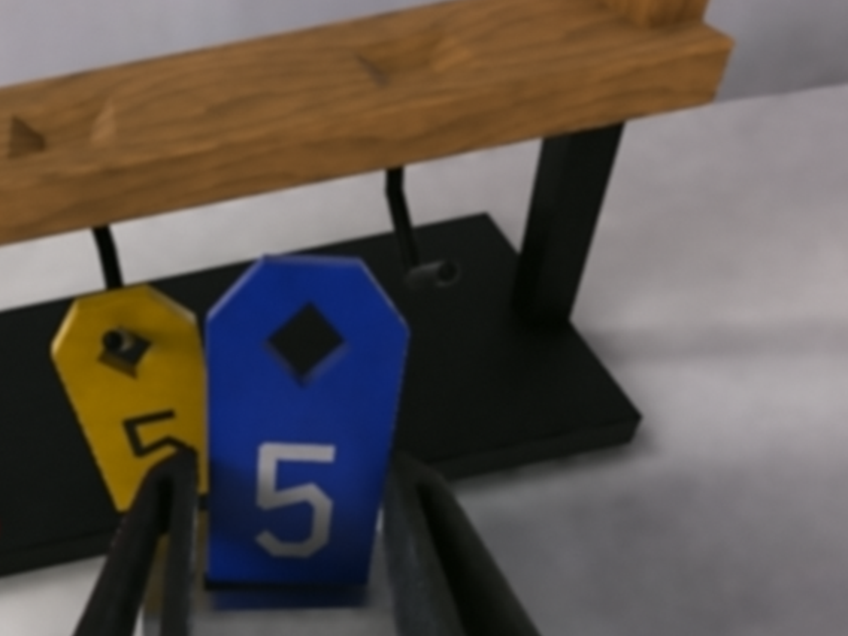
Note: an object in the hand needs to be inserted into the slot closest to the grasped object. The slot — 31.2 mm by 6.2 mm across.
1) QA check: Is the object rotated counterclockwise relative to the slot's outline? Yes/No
No
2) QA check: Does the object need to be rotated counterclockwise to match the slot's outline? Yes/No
Yes
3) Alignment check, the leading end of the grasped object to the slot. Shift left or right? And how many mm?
0 mm
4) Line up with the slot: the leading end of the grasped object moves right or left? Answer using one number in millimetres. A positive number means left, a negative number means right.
0
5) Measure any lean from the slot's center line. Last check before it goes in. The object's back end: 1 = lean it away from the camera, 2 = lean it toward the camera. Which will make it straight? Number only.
1
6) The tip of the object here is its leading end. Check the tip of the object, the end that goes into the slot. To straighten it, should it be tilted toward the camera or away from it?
Toward the camera
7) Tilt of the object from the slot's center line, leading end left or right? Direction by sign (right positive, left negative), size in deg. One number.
-1
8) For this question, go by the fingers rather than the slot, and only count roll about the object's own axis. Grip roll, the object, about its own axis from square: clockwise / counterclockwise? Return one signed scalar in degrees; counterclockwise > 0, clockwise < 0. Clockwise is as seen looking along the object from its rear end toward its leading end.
-1
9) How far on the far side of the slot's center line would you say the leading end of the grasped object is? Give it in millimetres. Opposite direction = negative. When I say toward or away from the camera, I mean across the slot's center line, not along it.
0
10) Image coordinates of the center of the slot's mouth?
(285, 580)
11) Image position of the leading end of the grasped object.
(287, 575)
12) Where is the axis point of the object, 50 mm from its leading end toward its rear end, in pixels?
(307, 315)
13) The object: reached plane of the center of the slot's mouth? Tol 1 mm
Yes
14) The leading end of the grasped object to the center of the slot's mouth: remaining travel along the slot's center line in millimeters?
1 mm
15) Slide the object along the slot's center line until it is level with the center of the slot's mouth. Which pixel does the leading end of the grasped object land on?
(287, 579)
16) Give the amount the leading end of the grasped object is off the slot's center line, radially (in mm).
1 mm
